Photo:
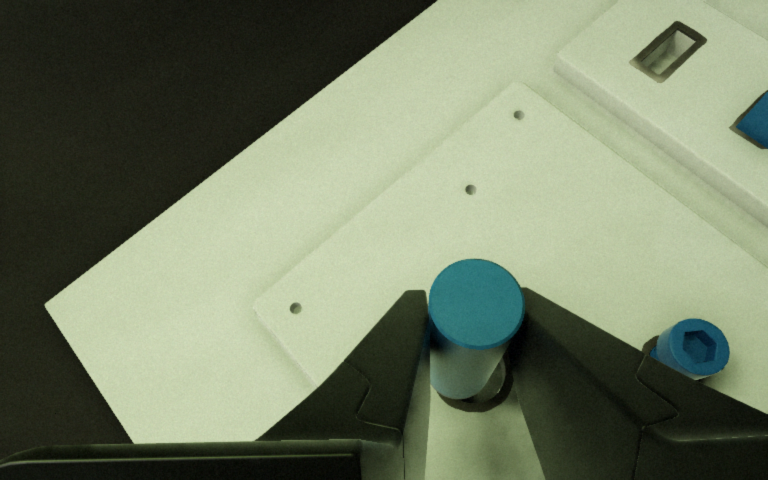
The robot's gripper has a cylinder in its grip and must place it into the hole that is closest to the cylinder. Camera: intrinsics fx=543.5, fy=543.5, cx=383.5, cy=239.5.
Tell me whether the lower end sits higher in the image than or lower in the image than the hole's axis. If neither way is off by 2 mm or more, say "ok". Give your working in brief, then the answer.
Lower end at (456, 366), hole at (472, 369)
Gap along the axis ≈ 7.1 mm
Pushed straight in, it lands at (455, 370)
Its miss has a component of 1.4 px down in the image
Scale that way ≈ 3.91 px/mm
Offset = 1.4 / 3.91 = 0.4 mm
Answer: ok
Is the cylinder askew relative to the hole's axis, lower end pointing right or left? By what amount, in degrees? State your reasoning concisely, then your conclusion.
Lower end at (456, 366)
30 mm back along its center line: (467, 332)
If it were straight, that would be at (463, 341)
The difference has a component of 4.5 px right
At about 5.09 px/mm, that's 4.5 / 5.09 = 0.9 mm
Its rear end leans asin(0.9 / 30) = 2° that way, so its lower end points left
Answer: 2° left
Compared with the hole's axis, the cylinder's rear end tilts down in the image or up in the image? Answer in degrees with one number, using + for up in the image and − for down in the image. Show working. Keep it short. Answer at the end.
Lower end at (456, 366)
30 mm back along its center line: (467, 332)
If it were straight, that would be at (463, 341)
The difference has a component of 8.9 px up in the image
At about 5.03 px/mm, that's 8.9 / 5.03 = 1.8 mm
Its rear end leans asin(1.8 / 30) = 3° that way, so its lower end points down in the image
Answer: +3
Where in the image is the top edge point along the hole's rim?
(470, 336)
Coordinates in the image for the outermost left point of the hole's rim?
(439, 369)
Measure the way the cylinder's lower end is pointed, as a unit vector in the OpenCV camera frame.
[0.05, 0.43, 0.90]
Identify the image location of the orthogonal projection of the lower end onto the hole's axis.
(474, 364)
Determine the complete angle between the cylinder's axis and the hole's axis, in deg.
4
